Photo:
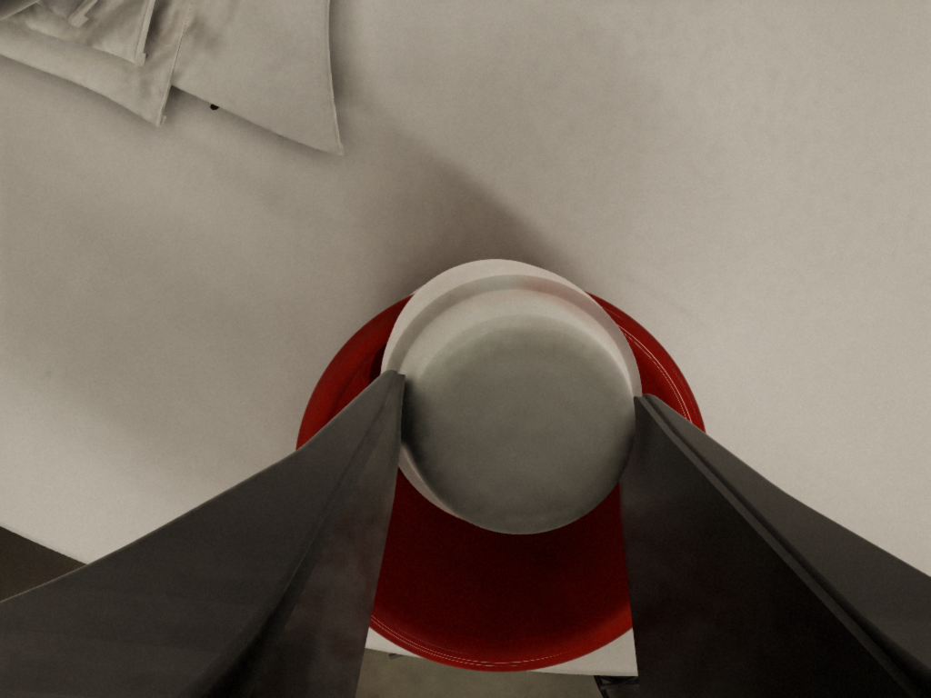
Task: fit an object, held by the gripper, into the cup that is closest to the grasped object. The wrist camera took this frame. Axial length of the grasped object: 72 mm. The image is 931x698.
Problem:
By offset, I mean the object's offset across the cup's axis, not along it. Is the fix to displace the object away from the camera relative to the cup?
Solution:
Yes
